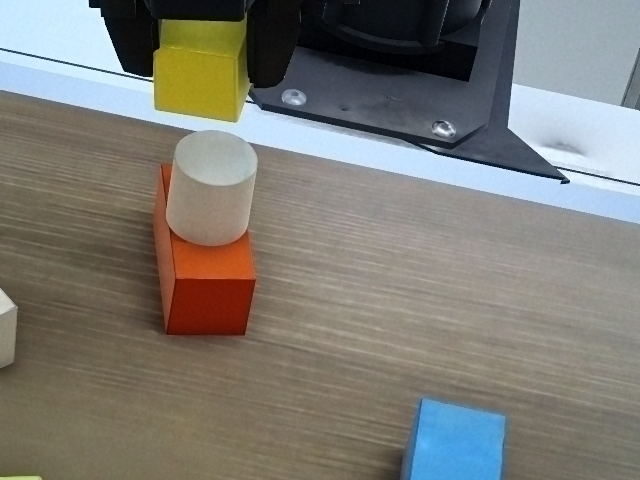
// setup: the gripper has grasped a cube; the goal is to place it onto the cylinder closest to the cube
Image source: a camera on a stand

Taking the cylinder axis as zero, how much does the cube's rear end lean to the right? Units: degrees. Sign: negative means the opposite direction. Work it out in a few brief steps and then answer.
Bottom at x=205, y=90
20 mm back along its center line: x=205, y=45
If it were straight, that would be at x=212, y=44
The difference has a component of 7.0 px to the left
At about 2.97 px/mm, that's 7.0 / 2.97 = 2.4 mm
Its rear end leans asin(2.4 / 20) = 7° that way, so its bottom points to the right
Answer: -7
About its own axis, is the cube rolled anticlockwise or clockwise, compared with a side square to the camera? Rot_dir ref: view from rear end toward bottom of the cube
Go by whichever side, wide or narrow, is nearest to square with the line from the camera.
Clockwise
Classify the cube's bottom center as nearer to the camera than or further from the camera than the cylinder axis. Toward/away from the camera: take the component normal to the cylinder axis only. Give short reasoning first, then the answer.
Bottom at x=205, y=90, cylinder at x=216, y=156
Gap along the axis ≈ 26.7 mm
Pushed straight on, it lands at x=197, y=148
Its miss has a component of 4.8 px further from the camera
Scale that way ≈ 1.84 px/mm
Offset = 4.8 / 1.84 = 2.6 mm
Answer: Further
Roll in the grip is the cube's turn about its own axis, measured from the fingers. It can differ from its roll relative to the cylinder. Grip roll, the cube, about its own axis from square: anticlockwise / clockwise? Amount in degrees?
Clockwise, 11 degrees
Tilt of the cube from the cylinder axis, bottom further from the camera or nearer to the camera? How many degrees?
Further, 2 degrees
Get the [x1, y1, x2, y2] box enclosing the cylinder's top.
[174, 129, 257, 185]
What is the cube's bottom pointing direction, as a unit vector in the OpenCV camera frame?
[-0.04, 0.71, 0.70]
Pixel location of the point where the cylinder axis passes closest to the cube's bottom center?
x=225, y=98
